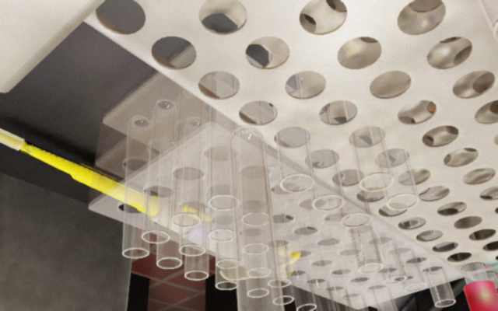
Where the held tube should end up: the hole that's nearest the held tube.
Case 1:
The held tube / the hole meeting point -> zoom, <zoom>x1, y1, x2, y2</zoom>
<zoom>120, 30, 360, 270</zoom>
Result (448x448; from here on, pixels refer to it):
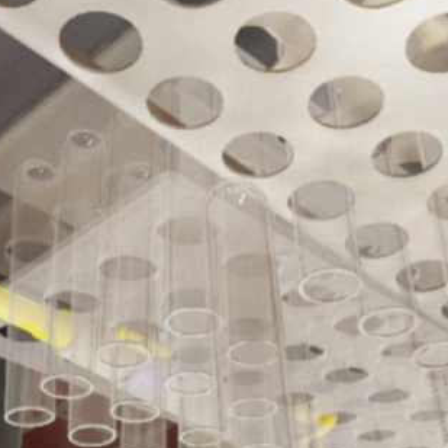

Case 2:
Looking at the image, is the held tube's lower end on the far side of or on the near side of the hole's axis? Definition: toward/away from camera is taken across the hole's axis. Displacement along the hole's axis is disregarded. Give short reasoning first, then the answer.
Leading end at (232, 185), hole at (257, 156)
Gap along the axis ≈ 8.9 mm
Pushed straight in, it lands at (230, 145)
Its miss has a component of 11.9 px to the near side
Scale that way ≈ 3.7 px/mm
Offset = 11.9 / 3.7 = 3.2 mm
So: near side

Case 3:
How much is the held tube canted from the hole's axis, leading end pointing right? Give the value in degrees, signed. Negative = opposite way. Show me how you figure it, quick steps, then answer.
Leading end at (232, 185)
30 mm back along its center line: (246, 342)
If it were straight, that would be at (239, 342)
The difference has a component of 7.7 px right
At about 6.63 px/mm, that's 7.7 / 6.63 = 1.2 mm
Its rear end leans asin(1.2 / 30) = 2° that way, so its leading end points left
So: -2

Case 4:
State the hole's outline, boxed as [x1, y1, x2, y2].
[221, 131, 293, 178]

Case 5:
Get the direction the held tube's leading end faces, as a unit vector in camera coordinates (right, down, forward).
[-0.08, -0.81, 0.58]

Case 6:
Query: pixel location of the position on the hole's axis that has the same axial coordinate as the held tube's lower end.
(260, 195)
